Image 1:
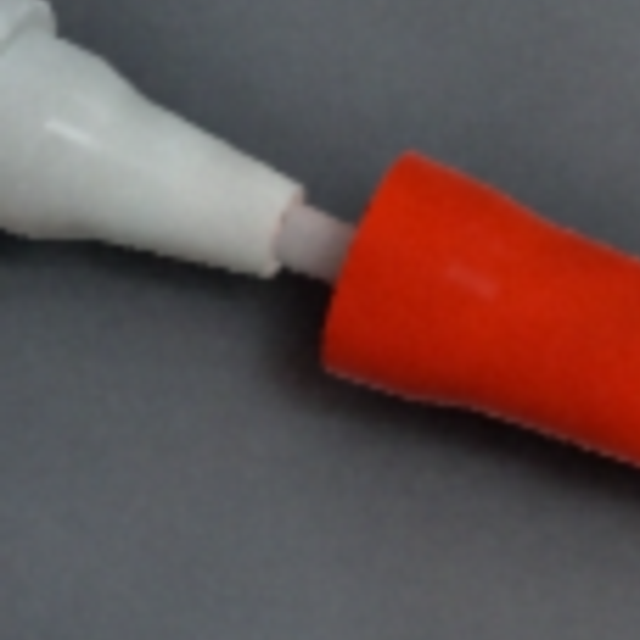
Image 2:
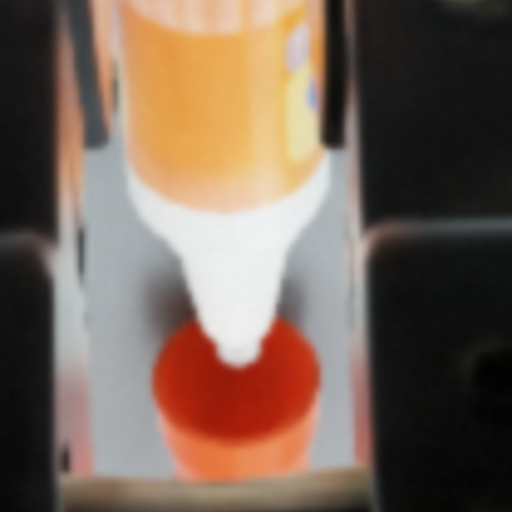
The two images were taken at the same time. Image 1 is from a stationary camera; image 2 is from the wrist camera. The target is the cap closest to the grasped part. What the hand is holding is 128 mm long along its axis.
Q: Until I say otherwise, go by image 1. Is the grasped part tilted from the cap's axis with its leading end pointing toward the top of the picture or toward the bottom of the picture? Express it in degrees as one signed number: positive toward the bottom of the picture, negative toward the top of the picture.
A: 0.4
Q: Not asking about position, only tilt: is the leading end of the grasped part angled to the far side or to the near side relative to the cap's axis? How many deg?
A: 0.1° to the far side
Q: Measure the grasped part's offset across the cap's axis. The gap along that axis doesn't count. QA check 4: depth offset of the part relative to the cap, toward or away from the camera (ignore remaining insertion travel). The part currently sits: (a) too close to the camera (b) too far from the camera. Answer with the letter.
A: b
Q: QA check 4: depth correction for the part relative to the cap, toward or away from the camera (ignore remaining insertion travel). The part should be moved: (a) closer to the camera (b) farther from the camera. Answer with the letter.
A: a
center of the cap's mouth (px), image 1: (369, 262)
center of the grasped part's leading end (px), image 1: (363, 262)
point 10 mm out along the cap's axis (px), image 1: (212, 203)
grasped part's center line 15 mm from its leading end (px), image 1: (131, 172)
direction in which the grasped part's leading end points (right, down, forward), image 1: [0.93, 0.36, 0.06]
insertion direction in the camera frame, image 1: [0.93, 0.35, 0.06]
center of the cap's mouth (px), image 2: (236, 376)
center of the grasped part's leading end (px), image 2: (238, 353)
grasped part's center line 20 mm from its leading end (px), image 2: (230, 204)
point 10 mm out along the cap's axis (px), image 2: (231, 303)
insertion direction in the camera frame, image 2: [0.01, 0.66, 0.75]
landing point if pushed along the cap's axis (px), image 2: (239, 358)
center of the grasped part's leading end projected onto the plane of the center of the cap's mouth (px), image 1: (373, 266)
